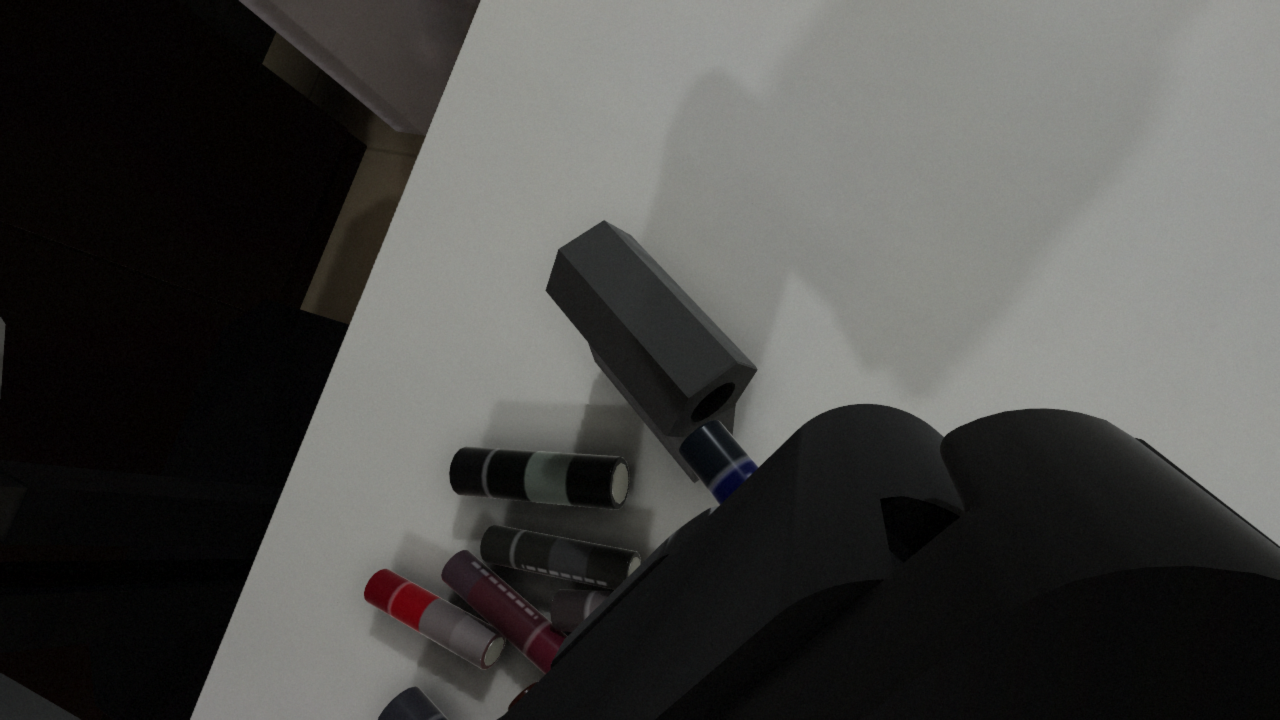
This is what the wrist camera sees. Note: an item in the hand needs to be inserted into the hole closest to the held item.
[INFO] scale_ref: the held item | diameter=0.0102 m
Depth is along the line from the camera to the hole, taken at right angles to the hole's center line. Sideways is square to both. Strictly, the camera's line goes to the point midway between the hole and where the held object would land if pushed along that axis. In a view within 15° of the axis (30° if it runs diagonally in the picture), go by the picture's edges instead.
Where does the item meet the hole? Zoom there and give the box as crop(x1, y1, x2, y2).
crop(580, 340, 760, 520)
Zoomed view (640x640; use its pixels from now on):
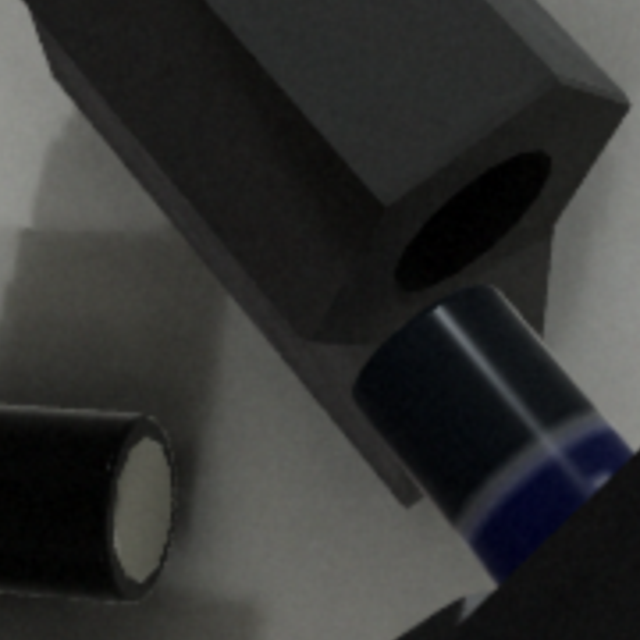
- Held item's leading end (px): [410, 329]
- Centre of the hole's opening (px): [473, 222]
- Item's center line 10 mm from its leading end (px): [523, 465]
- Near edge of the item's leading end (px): [390, 308]
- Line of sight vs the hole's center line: 71.7°
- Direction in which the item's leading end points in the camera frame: [-0.58, -0.70, 0.42]
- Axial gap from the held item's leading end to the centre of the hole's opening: 3.1 mm
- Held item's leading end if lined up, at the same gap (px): [507, 261]
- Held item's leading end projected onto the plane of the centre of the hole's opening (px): [376, 288]
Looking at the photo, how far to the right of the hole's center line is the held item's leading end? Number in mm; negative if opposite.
-6.7
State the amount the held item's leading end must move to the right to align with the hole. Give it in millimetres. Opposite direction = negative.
6.7
